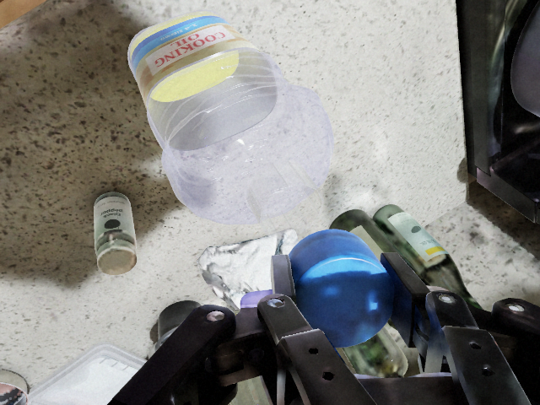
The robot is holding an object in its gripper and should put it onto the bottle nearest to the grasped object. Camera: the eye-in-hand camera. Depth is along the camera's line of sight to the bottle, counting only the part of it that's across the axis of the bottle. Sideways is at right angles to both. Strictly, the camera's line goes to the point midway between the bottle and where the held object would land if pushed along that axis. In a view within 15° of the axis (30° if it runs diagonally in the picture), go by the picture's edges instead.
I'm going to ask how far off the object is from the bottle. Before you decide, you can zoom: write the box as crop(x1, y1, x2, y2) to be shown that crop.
crop(190, 150, 400, 360)
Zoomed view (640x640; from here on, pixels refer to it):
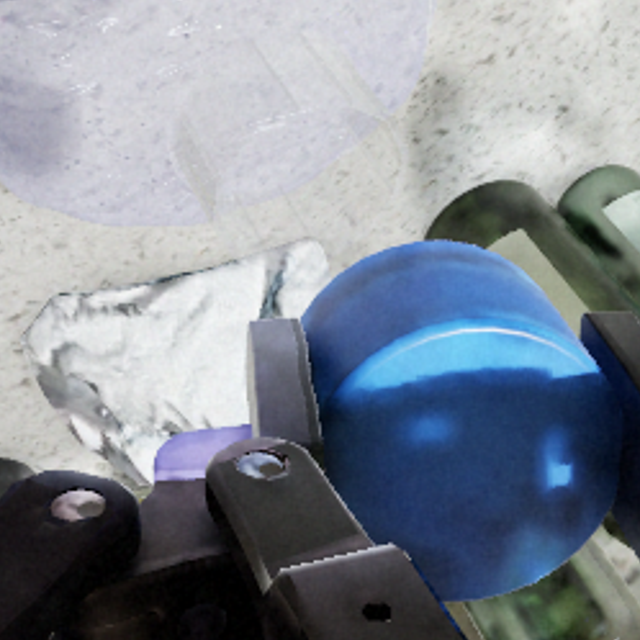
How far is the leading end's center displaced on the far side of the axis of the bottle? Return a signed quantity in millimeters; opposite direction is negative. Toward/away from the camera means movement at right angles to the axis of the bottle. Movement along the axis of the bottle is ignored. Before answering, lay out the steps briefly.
Leading end at (422, 367), bottle at (312, 189)
Gap along the axis ≈ 37.6 mm
Pushed straight on, it lands at (320, 210)
Its miss has a component of 21.3 px away from the camera
Scale that way ≈ 4.02 px/mm
Offset = 21.3 / 4.02 = 5.3 mm
Answer: 5.3
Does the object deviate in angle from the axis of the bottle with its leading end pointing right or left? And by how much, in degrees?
right, 5°
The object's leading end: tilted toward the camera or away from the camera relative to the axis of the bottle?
away
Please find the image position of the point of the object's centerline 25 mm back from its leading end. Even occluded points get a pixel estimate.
(464, 464)
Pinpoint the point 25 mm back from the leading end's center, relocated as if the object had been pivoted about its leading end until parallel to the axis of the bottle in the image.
(510, 502)
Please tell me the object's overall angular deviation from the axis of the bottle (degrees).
25°
